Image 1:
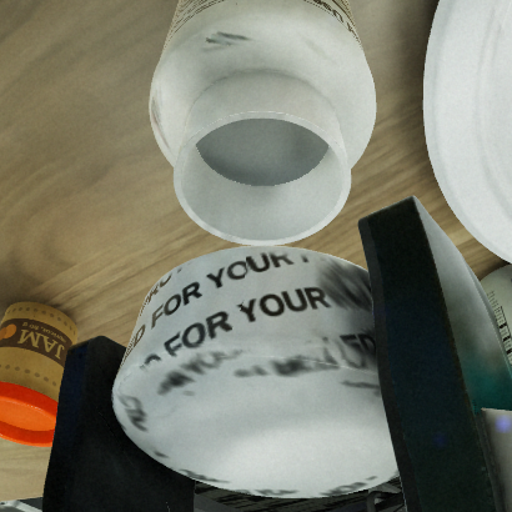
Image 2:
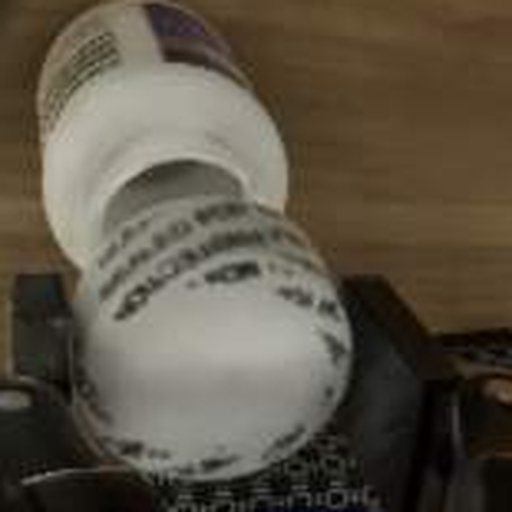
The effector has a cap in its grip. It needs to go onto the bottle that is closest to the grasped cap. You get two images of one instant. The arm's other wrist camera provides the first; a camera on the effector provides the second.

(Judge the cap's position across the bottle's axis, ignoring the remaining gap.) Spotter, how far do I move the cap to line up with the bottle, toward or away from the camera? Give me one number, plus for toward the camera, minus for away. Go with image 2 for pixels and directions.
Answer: -3.2 mm
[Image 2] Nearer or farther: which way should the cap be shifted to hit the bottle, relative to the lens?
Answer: Farther
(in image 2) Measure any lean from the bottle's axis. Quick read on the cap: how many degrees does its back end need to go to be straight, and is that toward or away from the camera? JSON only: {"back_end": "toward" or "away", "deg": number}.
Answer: {"back_end": "toward", "deg": 7}
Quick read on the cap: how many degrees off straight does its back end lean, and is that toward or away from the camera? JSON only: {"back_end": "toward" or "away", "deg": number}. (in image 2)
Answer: {"back_end": "away", "deg": 7}
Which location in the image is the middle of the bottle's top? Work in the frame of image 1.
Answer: (262, 185)
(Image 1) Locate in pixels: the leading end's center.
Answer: (281, 338)
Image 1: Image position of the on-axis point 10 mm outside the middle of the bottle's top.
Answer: (262, 227)
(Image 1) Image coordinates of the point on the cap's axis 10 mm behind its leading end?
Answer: (276, 398)
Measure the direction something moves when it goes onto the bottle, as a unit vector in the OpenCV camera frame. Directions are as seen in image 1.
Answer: [-0.03, -0.60, 0.80]
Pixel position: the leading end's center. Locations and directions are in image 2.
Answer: (201, 304)
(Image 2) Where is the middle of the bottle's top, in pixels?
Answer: (181, 236)
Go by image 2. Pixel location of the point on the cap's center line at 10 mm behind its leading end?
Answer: (212, 346)
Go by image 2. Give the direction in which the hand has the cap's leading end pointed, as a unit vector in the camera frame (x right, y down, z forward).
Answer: [-0.01, -0.54, 0.84]
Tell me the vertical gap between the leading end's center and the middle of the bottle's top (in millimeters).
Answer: 29.9 mm
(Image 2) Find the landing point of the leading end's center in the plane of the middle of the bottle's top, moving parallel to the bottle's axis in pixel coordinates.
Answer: (176, 220)
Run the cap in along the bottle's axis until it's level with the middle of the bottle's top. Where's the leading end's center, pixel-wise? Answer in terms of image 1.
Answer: (277, 193)
